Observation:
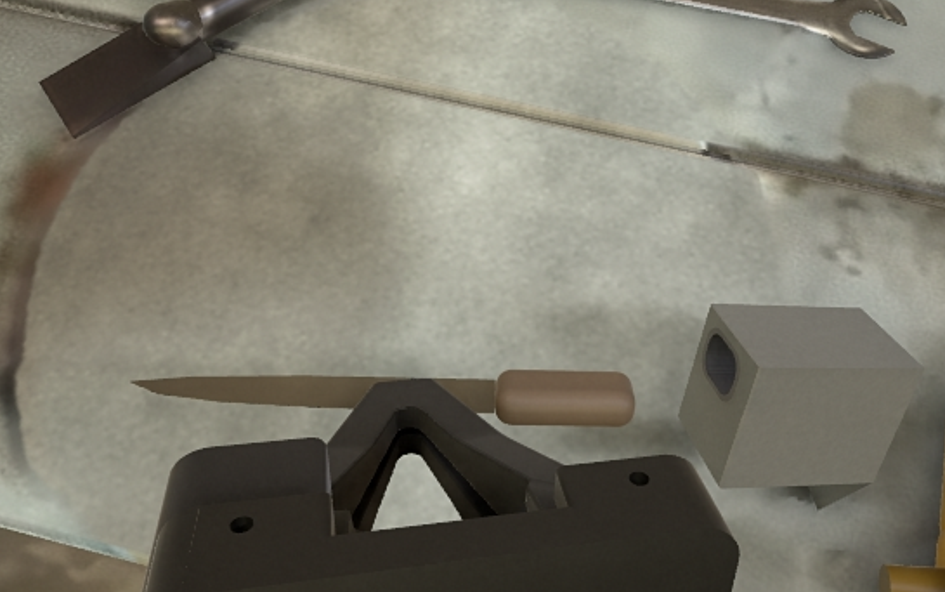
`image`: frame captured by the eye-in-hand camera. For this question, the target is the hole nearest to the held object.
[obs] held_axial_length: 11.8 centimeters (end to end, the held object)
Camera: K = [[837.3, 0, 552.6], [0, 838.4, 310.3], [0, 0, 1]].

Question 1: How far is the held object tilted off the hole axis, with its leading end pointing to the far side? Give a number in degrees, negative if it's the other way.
-13

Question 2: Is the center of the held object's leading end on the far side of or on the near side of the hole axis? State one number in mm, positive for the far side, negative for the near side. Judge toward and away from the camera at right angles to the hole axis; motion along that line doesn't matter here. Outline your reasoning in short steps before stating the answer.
Leading end at (633, 399), hole at (720, 364)
Gap along the axis ≈ 23.2 mm
Pushed straight in, it lands at (721, 398)
Its miss has a component of 0.6 px to the near side
Scale that way ≈ 1.92 px/mm
Offset = 0.6 / 1.92 = 0.3 mm
Answer: -0.3

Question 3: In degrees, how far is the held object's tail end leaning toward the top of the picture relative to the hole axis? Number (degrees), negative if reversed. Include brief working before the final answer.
Leading end at (633, 399)
50 mm back along its center line: (422, 394)
If it were straight, that would be at (423, 400)
The difference has a component of 4.6 px toward the top of the picture
At about 4.4 px/mm, that's 4.6 / 4.4 = 1.0 mm
Its tail end leans asin(1.0 / 50) = 1° that way, so its leading end points toward the bottom of the picture
Answer: 1
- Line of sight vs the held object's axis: 81 degrees
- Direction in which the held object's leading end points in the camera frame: [1.00, 0.03, 0.06]
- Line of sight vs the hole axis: 62 degrees
